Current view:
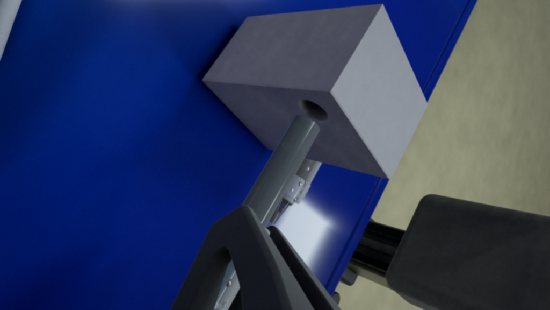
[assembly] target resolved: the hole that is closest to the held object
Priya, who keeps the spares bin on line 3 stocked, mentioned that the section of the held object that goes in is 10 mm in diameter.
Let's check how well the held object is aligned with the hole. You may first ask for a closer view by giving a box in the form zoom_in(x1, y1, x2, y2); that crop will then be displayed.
zoom_in(230, 50, 380, 200)
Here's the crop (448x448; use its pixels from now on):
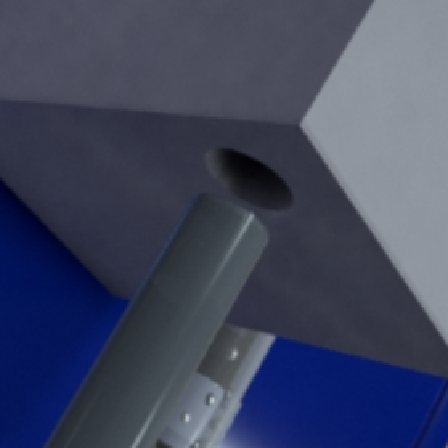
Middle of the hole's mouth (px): (248, 180)
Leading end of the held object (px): (230, 219)
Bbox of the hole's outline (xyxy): [205, 147, 293, 210]
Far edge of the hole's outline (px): (238, 197)
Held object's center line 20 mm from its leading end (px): (146, 365)
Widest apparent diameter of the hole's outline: 99 px
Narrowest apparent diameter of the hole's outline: 42 px
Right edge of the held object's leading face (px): (268, 240)
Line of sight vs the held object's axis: 67°
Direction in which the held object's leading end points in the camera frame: [0.49, -0.83, 0.28]
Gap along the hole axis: 6 mm
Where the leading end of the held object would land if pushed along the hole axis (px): (255, 177)
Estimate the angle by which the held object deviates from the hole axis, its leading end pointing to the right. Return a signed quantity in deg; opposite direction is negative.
-1
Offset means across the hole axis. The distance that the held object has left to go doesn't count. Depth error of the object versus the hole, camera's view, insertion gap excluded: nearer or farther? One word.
nearer
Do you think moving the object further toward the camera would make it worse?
Yes
